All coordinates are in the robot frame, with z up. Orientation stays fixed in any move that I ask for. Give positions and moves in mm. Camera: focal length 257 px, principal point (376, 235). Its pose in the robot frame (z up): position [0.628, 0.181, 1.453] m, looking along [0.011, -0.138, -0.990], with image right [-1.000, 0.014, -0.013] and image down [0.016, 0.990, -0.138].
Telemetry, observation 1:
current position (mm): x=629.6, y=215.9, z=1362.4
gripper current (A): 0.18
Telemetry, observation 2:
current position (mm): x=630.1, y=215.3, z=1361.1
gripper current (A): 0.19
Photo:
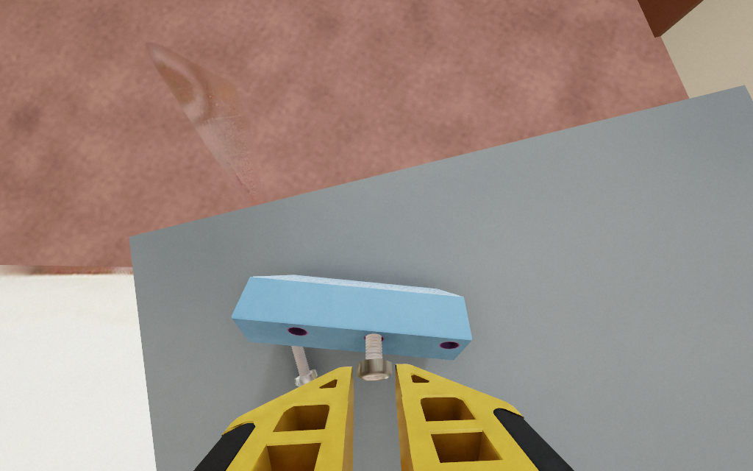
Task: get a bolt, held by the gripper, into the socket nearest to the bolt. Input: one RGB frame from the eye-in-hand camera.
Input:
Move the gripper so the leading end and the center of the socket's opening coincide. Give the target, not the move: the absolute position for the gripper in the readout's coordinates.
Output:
x=630.0, y=216.4, z=1358.8
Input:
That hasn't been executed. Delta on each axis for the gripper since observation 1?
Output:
x=0.5, y=-0.6, z=-1.3
